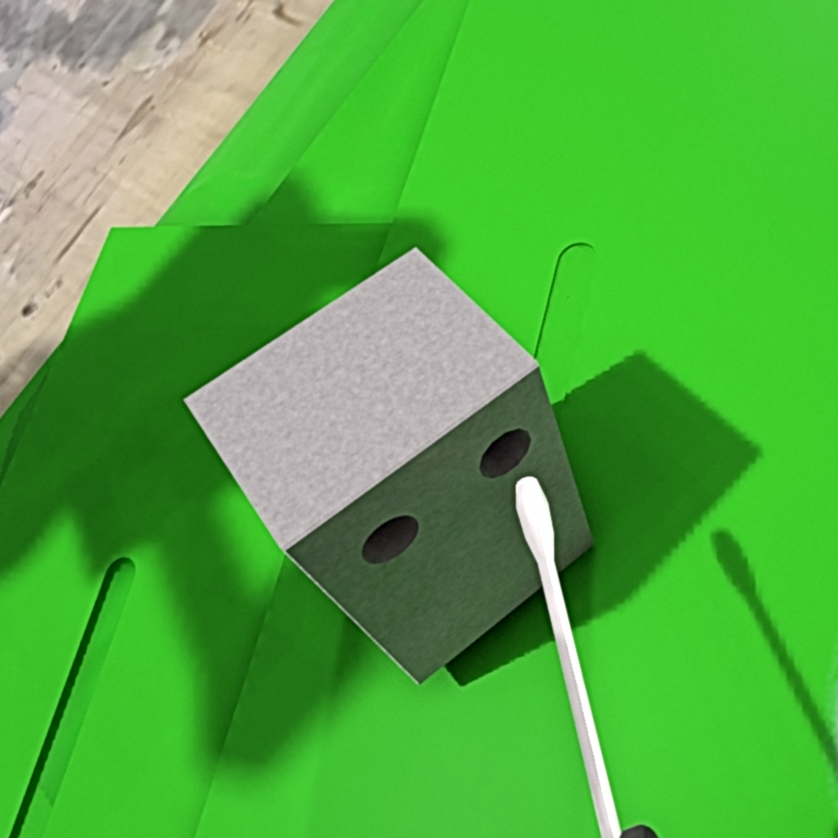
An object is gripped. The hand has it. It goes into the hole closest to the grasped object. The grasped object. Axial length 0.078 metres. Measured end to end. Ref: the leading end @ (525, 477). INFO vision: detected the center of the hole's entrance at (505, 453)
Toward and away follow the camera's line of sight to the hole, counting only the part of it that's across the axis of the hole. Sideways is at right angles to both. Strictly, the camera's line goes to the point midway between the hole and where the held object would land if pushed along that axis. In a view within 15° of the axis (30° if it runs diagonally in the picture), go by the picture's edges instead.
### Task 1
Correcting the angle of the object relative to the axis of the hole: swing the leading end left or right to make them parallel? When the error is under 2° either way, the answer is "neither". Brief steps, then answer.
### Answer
Leading end at (525, 477)
50 mm back along its center line: (603, 801)
If it were straight, that would be at (754, 722)
The difference has a component of 161.1 px left
At about 8.04 px/mm, that's 161.1 / 8.04 = 20.0 mm
Its back end leans asin(20.0 / 50) = 24° that way, so its leading end points right
=> left
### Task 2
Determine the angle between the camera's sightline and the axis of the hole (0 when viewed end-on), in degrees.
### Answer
57°
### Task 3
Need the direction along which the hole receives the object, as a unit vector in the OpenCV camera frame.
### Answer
[-0.61, -0.60, 0.52]
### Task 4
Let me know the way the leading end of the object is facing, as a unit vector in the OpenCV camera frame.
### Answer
[-0.22, -0.75, 0.62]
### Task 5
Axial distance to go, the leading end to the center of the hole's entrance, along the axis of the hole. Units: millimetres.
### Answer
6.2 mm
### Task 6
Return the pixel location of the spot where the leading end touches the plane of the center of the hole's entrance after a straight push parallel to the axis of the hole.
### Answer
(503, 453)
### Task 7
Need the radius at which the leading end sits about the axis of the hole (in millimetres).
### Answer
0.5 mm
